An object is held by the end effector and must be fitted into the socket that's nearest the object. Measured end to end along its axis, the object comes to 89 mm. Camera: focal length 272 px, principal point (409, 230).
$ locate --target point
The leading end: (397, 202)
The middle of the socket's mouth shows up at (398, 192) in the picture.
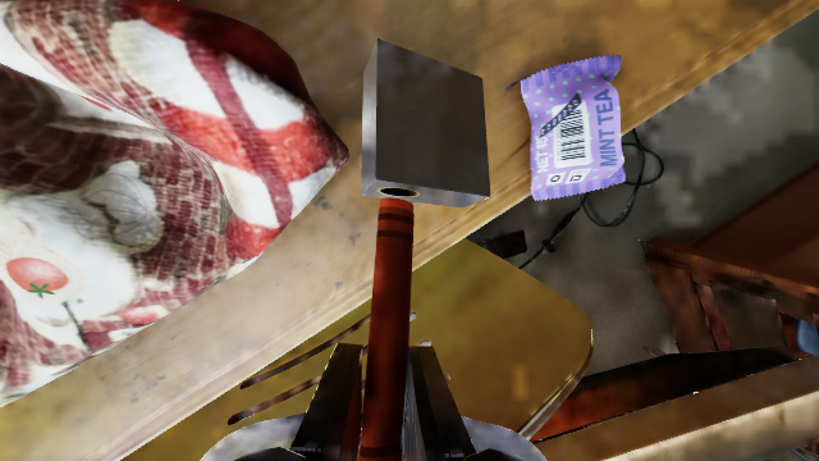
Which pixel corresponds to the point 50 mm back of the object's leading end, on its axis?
(387, 376)
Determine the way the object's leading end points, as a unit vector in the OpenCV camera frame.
[0.04, -0.96, 0.27]
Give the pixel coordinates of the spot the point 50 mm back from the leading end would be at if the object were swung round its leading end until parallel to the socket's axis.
(398, 371)
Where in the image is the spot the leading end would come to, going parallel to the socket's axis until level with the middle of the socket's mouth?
(397, 189)
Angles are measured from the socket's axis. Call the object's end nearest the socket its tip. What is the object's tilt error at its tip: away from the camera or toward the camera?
The tip is off by 5° away from the camera.
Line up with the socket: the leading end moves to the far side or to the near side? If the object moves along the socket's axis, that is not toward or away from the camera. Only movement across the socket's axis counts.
Far side
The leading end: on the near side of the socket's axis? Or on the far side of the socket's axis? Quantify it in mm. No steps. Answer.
Near side, 3 mm
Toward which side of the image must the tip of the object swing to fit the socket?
Left
